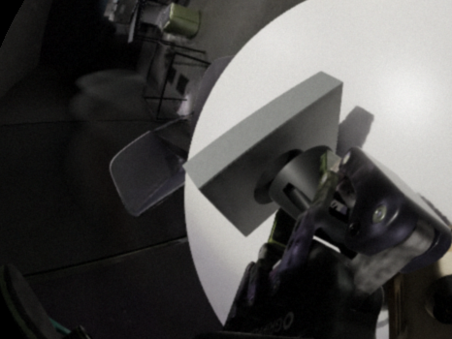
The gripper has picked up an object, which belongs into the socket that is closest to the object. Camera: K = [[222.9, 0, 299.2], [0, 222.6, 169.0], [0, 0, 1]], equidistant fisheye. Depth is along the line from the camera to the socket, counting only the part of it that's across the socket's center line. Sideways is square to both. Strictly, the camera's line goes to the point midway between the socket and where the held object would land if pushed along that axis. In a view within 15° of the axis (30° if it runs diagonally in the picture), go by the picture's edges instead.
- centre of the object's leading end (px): [302, 175]
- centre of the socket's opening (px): [281, 178]
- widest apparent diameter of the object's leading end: 78 px
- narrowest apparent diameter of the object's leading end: 32 px
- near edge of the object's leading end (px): [289, 161]
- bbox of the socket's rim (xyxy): [253, 149, 305, 204]
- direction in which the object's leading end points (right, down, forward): [-0.58, -0.69, 0.42]
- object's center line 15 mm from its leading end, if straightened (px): [315, 186]
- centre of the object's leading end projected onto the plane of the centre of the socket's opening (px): [283, 159]

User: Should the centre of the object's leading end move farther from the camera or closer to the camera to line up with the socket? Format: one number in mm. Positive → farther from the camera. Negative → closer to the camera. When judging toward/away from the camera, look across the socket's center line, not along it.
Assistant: 20.9

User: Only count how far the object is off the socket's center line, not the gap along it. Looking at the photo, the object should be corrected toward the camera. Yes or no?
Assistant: No

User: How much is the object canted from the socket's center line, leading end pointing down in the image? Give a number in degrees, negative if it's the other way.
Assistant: -9
